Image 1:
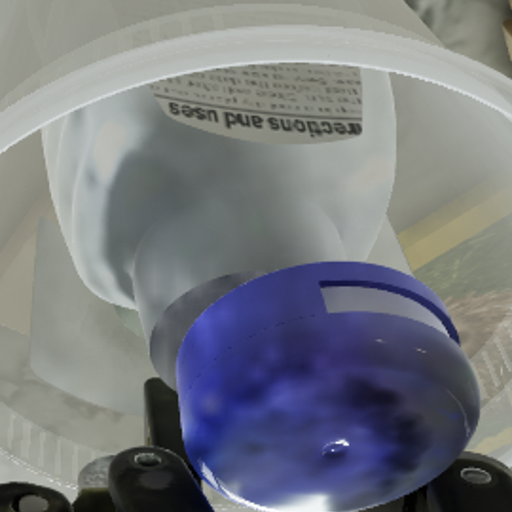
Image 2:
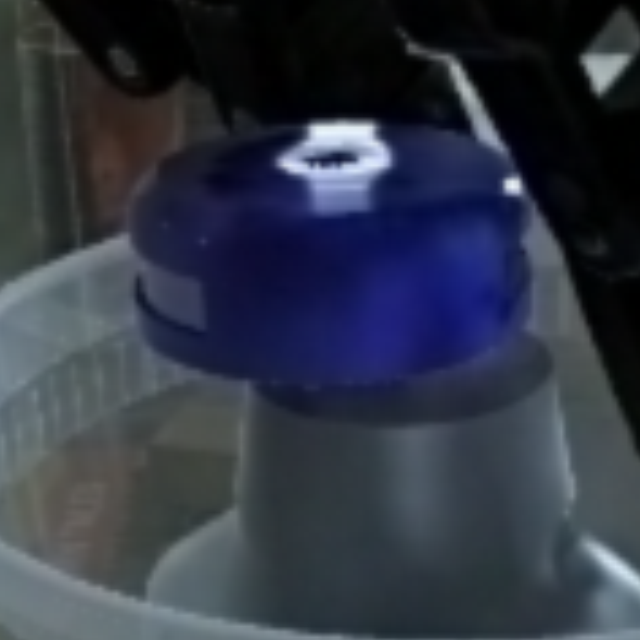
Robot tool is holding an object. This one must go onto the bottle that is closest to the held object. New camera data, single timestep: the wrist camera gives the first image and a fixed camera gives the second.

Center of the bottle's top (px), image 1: (250, 345)
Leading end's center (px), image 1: (312, 360)
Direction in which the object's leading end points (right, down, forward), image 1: [-0.03, -0.68, 0.73]
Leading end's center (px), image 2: (333, 309)
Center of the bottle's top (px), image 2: (398, 360)
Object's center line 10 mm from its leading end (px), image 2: (329, 215)
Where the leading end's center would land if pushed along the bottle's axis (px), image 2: (334, 341)
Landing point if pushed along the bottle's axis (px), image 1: (307, 343)
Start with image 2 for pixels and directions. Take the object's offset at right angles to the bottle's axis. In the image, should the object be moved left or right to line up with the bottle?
Right
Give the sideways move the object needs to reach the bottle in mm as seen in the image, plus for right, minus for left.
+6 mm
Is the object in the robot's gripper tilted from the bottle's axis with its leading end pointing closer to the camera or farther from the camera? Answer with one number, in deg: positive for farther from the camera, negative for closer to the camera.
-1
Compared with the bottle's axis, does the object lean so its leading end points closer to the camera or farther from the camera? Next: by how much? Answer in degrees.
1 deg closer
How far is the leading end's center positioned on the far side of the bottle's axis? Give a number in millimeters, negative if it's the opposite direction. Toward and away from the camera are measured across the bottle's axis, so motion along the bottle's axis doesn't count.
6
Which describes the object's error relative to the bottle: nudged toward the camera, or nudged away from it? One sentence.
It's nudged away from the camera.
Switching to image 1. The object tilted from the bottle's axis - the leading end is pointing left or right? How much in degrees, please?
0 deg
